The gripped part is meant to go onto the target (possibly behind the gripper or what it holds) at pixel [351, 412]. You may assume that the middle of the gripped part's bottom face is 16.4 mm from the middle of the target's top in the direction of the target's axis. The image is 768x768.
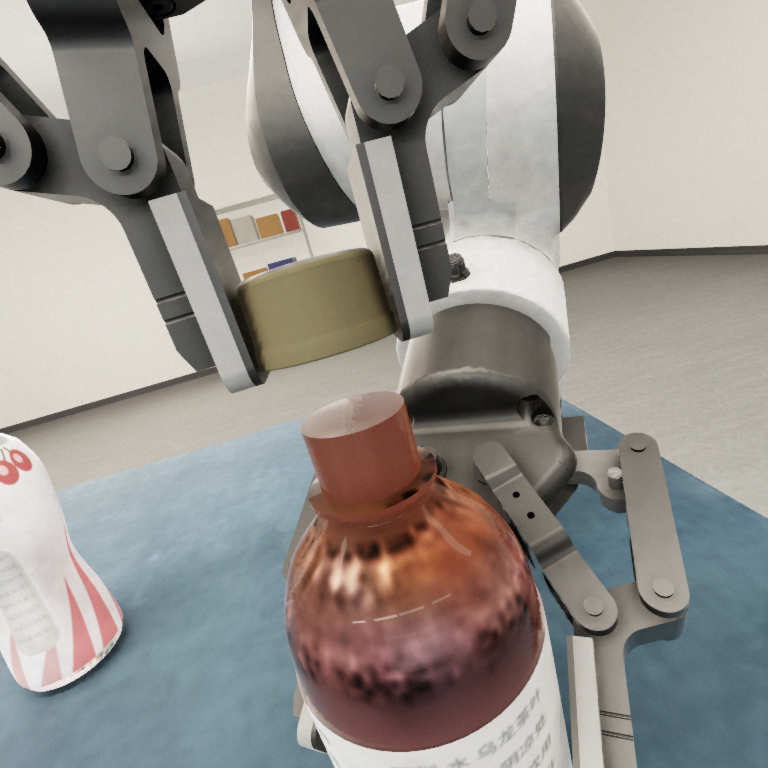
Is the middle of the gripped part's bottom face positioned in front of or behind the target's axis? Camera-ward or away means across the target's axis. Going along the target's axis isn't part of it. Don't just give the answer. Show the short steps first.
Bottom at (330, 348), target at (351, 412)
Gap along the axis ≈ 16.4 mm
Pushed straight on, it lands at (350, 416)
Its miss has a component of 3.6 px toward the viewer
Scale that way ≈ 1.46 px/mm
Offset = 3.6 / 1.46 = 2.5 mm
=> In front
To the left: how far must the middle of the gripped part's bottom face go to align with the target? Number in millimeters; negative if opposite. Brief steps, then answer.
Bottom at (330, 348), target at (351, 412)
Gap along the axis ≈ 16.4 mm
Pushed straight on, it lands at (350, 416)
Its miss has a component of 2.3 px to the left
Scale that way ≈ 4.36 px/mm
Offset = 2.3 / 4.36 = 0.5 mm
=> -0.5
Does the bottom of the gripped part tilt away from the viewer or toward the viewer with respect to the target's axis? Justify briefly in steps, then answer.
If it were straight, the gripped part would be seen about 79° from end-on
It's seen about 85° from end-on
Its upper end leans 85 - 79 = 6° away from the viewer, so its bottom points toward the viewer
=> Toward
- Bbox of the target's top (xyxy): [299, 391, 404, 438]
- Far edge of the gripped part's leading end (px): (328, 343)
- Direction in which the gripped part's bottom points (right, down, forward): [0.27, 0.94, 0.20]
